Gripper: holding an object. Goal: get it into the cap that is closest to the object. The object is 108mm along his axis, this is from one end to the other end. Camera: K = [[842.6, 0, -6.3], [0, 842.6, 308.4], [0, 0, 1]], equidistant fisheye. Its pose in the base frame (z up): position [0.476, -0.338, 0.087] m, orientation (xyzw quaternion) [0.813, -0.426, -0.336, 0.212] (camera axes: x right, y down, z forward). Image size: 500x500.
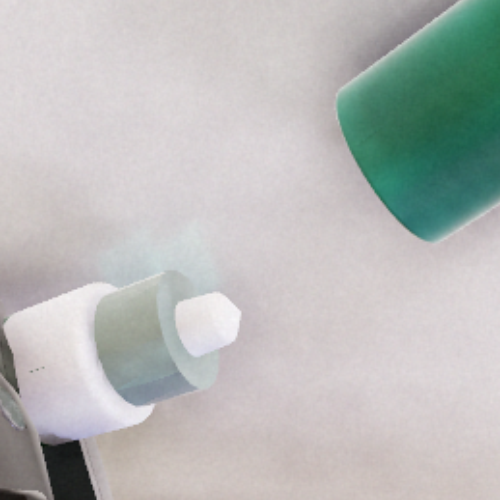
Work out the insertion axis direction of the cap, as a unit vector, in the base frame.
[0.98, -0.18, 0.01]
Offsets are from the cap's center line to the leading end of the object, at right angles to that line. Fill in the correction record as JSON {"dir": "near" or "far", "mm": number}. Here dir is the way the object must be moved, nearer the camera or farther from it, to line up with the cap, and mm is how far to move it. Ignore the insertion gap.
{"dir": "far", "mm": 3.4}
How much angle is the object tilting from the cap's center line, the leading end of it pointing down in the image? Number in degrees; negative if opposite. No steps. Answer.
+12
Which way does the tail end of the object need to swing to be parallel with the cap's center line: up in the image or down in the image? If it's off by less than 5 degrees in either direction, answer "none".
down
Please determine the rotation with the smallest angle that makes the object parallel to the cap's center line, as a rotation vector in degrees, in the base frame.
[-1, -3, 15]
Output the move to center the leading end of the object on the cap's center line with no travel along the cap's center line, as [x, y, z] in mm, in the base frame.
[0.5, 2.5, -5.1]
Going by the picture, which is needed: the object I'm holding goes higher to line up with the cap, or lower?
higher
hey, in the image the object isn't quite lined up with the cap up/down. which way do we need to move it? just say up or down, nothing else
up
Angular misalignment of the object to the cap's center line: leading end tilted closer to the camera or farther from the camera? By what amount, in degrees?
9 degrees farther
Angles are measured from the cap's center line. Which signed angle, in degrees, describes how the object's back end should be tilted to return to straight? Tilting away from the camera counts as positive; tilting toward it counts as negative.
+9°
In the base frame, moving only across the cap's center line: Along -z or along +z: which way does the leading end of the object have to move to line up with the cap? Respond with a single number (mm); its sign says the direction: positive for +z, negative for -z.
-5.1
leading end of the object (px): (240, 311)
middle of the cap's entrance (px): (390, 165)
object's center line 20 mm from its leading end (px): (96, 359)
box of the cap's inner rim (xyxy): [337, 96, 437, 238]
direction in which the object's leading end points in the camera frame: [0.74, -0.29, -0.60]
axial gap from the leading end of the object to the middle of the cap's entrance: 22.9 mm
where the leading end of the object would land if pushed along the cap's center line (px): (405, 209)
